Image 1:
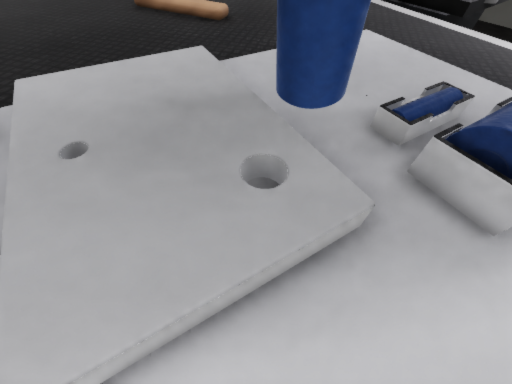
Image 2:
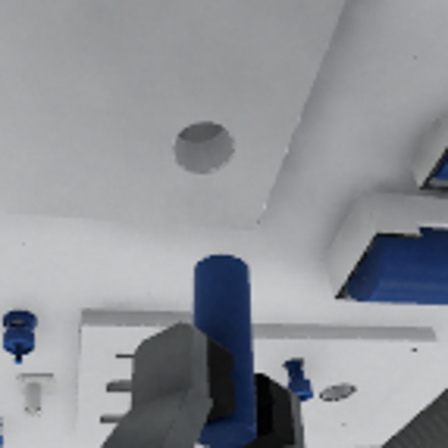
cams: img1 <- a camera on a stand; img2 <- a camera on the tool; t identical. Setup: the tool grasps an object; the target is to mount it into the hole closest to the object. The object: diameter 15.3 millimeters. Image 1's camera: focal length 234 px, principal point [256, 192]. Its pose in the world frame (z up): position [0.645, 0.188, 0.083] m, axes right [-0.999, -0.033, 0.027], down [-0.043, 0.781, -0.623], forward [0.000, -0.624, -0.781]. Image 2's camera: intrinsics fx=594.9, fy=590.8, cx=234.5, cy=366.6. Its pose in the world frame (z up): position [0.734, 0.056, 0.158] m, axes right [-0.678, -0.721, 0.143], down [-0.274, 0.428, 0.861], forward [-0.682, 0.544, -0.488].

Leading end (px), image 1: [310, 88]
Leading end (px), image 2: [221, 271]
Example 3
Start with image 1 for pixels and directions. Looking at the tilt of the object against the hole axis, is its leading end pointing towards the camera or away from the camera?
Away
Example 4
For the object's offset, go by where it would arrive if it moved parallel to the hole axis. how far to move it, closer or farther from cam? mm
farther, 7 mm
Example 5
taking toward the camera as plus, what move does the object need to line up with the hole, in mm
-7 mm
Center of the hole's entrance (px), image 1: [264, 169]
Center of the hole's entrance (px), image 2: [204, 149]
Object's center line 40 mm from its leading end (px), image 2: [223, 402]
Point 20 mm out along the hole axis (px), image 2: [212, 200]
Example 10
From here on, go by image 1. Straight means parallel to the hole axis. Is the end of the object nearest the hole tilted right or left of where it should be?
right
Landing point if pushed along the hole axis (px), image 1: [288, 187]
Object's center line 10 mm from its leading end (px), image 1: [316, 40]
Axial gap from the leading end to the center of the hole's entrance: 35 mm
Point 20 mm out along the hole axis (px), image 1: [267, 122]
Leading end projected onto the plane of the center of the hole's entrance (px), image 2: [206, 181]
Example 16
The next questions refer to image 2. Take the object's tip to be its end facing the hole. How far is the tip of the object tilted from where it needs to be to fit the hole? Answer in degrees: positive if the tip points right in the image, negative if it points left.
+7°
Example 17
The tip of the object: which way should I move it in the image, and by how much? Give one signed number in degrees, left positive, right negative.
7°
